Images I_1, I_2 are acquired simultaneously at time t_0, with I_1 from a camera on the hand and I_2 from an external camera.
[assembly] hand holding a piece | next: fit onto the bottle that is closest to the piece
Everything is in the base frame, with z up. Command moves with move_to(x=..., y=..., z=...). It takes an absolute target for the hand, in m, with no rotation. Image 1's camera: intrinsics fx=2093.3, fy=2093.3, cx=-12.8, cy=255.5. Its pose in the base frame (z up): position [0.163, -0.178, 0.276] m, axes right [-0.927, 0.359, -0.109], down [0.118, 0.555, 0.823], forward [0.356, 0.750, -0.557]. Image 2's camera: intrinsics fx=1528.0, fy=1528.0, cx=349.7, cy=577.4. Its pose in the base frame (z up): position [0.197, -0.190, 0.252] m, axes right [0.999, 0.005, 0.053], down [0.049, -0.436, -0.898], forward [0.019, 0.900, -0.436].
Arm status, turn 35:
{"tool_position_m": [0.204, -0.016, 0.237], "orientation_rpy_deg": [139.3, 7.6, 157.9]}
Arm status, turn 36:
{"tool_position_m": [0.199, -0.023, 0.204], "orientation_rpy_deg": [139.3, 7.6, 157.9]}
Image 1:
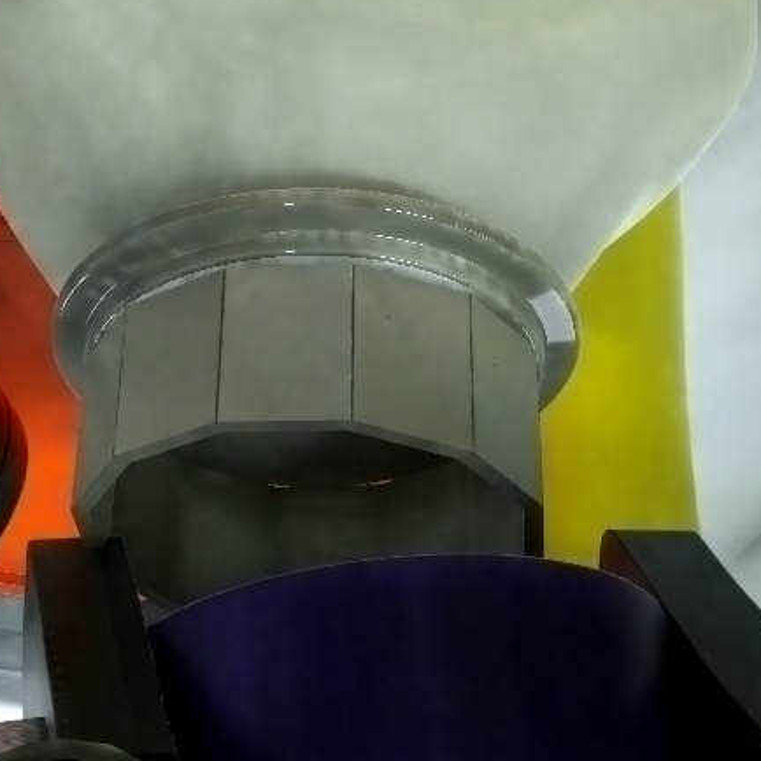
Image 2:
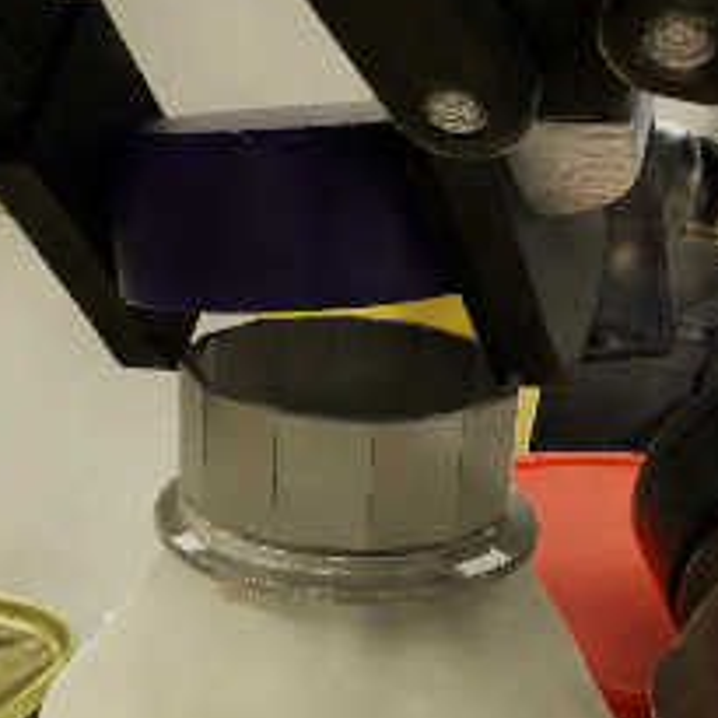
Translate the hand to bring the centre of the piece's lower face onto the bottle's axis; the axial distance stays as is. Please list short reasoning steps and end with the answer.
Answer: Now at [0.199, -0.023, 0.204]
Move by [0.004, -0.007, 0.000]
x: 0.199 + 0.004 = 0.203
y: -0.023 - 0.007 = -0.030
z: 0.204 + 0.000 = 0.204
=> move_to(x=0.203, y=-0.030, z=0.204)
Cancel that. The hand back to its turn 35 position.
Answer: move_to(x=0.204, y=-0.016, z=0.237)
